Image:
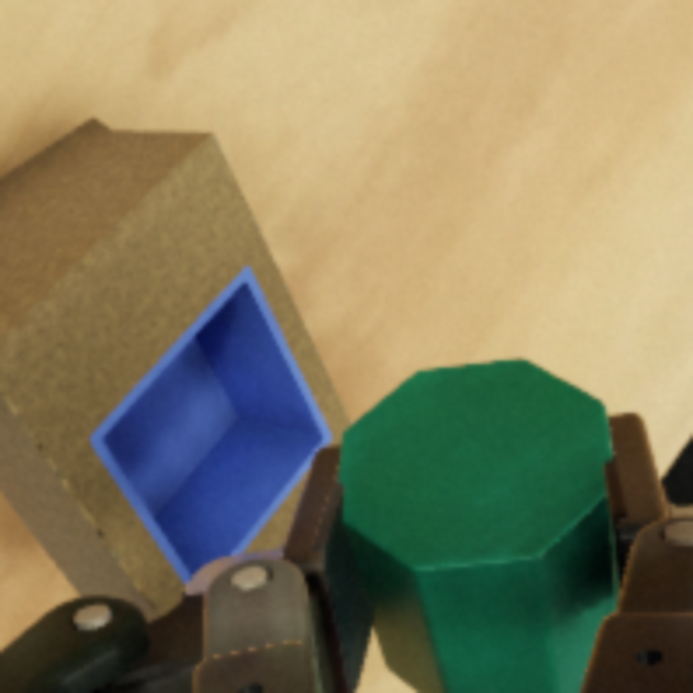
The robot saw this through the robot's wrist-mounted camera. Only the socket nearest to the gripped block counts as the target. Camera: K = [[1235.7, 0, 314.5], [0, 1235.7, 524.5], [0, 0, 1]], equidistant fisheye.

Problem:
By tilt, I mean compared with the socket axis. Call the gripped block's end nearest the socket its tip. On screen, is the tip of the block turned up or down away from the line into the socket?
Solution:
up

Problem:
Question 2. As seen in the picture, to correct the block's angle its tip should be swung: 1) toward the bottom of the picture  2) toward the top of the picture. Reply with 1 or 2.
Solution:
1

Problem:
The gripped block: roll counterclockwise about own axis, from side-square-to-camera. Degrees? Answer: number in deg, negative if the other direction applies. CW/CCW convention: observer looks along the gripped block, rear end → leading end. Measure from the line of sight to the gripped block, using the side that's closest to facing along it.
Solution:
-27

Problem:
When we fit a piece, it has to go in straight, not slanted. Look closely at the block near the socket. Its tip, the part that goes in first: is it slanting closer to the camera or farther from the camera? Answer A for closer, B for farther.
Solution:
B

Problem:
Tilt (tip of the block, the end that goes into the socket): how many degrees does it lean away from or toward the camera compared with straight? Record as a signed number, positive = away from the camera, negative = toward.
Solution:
2°

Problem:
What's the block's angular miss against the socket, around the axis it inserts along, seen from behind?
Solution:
3 degrees clockwise
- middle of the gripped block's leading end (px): (402, 484)
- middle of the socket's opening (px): (222, 438)
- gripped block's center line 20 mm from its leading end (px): (496, 546)
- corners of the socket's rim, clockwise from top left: (245, 279), (324, 438), (201, 591), (101, 439)
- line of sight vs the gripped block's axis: 55°
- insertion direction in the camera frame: [-0.76, -0.23, 0.61]
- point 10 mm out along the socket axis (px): (265, 449)
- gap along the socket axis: 37.8 mm
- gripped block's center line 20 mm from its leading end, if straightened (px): (511, 513)
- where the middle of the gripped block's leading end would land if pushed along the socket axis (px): (227, 438)
